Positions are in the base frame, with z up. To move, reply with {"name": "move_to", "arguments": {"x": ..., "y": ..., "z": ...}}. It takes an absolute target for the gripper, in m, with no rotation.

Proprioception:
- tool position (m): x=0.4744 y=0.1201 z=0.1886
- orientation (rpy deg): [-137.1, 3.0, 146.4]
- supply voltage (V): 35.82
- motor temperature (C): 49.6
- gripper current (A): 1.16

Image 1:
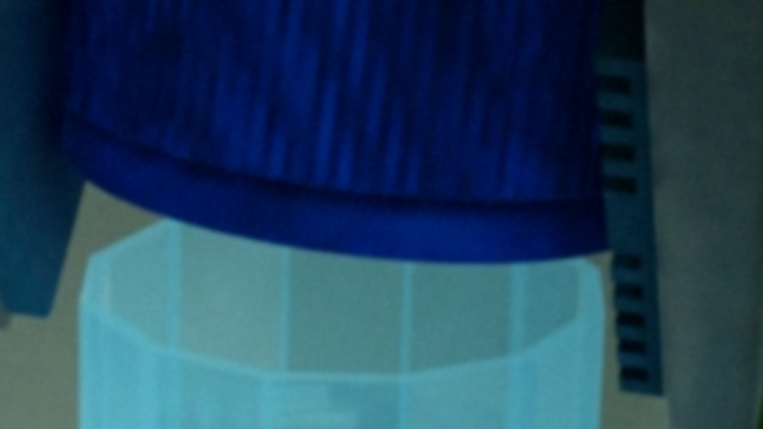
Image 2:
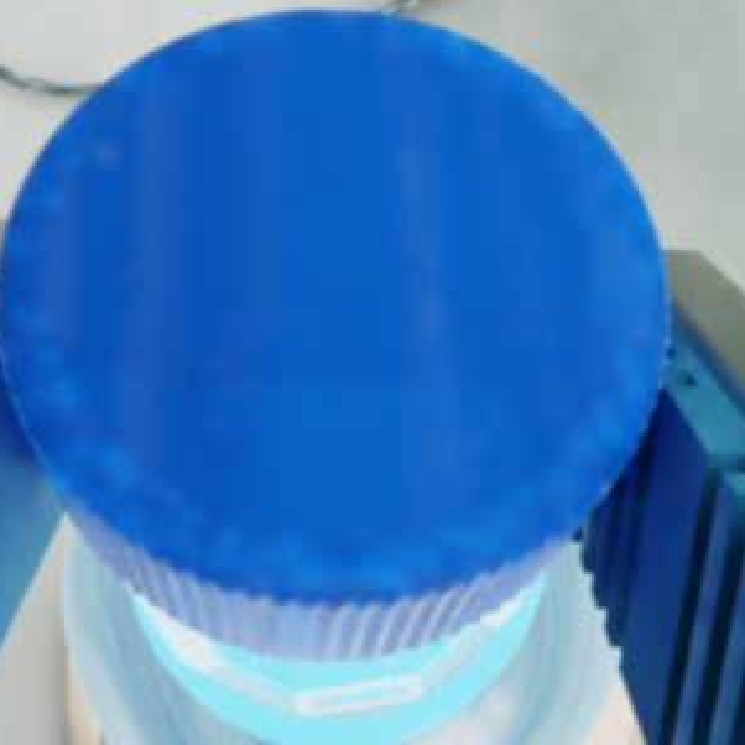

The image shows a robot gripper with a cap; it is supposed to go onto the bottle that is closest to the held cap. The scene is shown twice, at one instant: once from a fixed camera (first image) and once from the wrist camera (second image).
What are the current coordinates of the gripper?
x=0.4744 y=0.1201 z=0.1886
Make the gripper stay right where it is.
{"name": "move_to", "arguments": {"x": 0.4744, "y": 0.1201, "z": 0.1886}}
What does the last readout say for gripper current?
1.16 A
